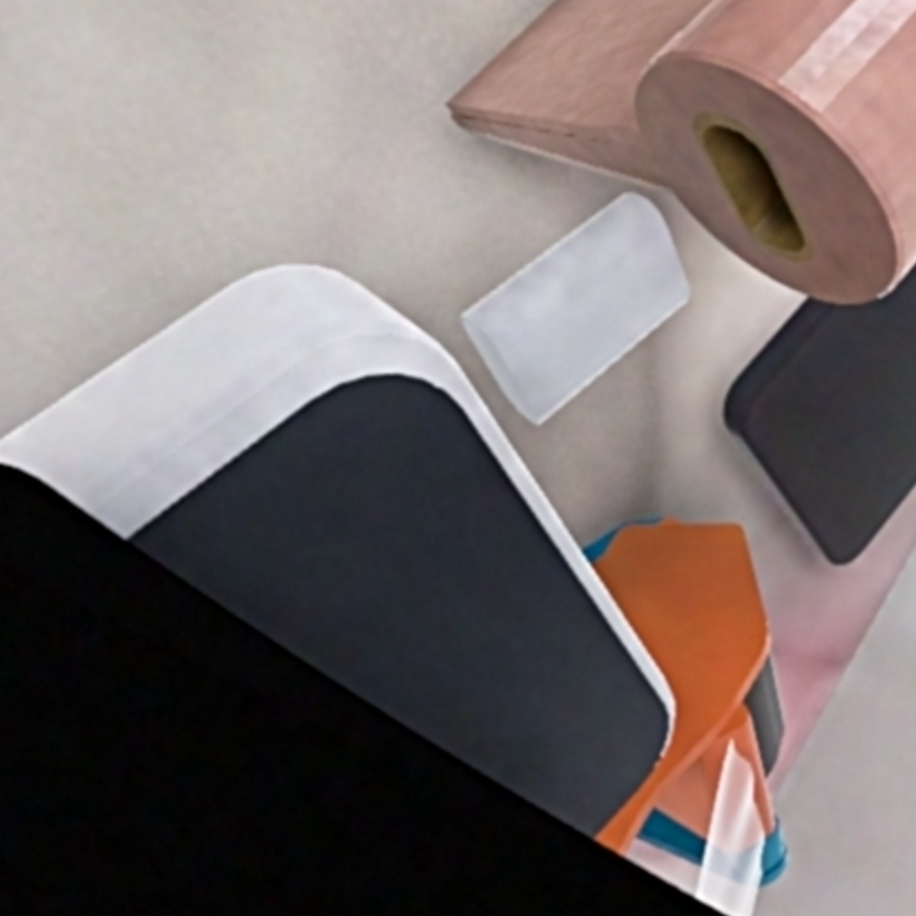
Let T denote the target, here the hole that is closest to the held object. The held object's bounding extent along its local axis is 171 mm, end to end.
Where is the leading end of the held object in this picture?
[656, 248]
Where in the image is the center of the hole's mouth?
[754, 191]
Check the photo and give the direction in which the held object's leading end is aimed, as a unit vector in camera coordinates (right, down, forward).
[0.74, -0.61, 0.30]
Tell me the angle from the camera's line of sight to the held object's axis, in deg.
64.1
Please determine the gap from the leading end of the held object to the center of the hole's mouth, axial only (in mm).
4.9
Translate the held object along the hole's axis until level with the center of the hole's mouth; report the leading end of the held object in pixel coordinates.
[686, 216]
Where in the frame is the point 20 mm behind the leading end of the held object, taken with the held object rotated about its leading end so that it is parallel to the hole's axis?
[528, 383]
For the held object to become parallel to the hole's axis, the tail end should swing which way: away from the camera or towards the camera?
away
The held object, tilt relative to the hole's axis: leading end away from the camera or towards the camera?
away
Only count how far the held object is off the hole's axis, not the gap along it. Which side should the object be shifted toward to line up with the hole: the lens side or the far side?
the lens side
